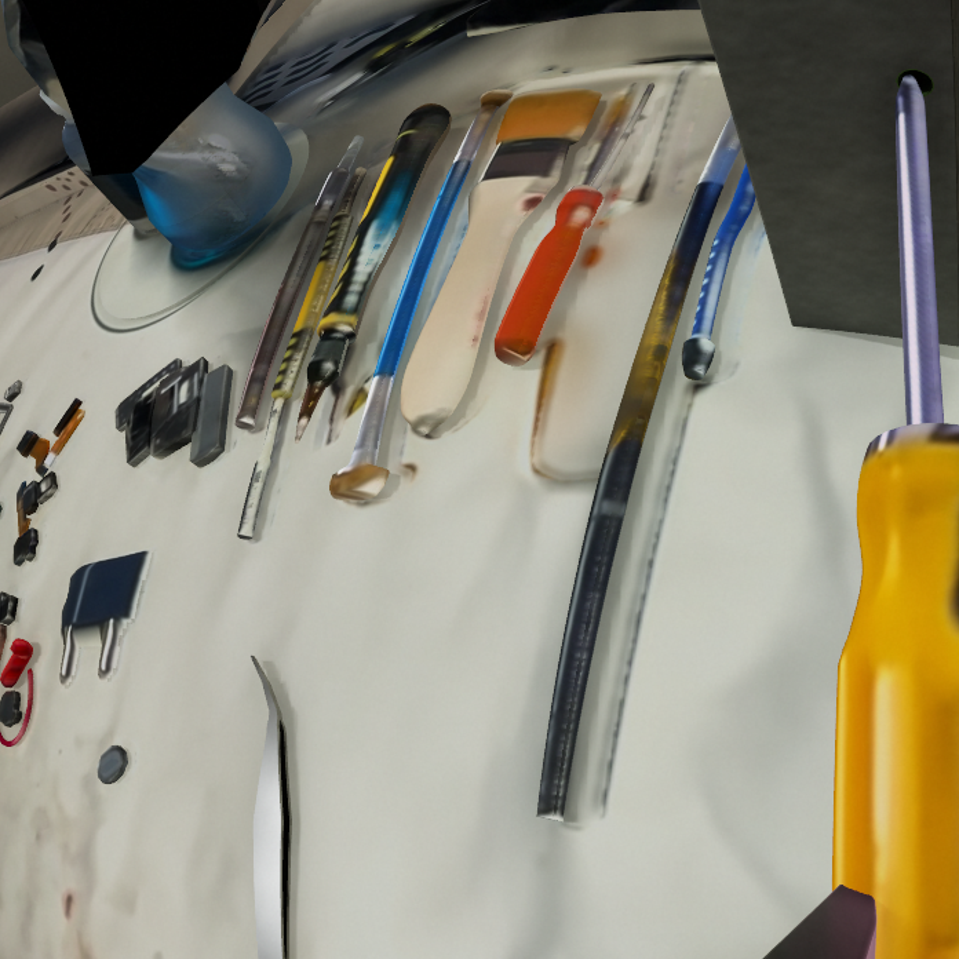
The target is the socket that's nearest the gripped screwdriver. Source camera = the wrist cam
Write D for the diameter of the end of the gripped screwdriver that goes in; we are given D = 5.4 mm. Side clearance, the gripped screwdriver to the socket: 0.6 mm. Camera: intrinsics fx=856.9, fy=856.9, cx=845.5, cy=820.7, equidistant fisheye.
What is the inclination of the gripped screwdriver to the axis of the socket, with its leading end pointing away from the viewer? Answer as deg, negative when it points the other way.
-2.3
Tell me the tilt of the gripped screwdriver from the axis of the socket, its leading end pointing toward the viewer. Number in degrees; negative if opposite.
2.3
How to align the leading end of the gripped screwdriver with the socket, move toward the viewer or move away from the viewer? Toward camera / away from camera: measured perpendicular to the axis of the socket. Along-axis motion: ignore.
Away
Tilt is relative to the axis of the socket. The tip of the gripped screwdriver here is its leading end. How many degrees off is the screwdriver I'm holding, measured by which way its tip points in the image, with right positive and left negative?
-14.2°
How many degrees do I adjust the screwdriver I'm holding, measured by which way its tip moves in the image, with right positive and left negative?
14.2°
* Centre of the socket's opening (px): [915, 83]
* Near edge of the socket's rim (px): [920, 71]
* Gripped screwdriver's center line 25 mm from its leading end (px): [913, 167]
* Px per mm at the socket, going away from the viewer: 3.8
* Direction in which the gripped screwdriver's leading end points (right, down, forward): [0.00, -1.00, 0.00]
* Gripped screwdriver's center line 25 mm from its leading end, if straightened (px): [878, 154]
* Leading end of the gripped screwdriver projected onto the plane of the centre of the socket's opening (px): [914, 65]
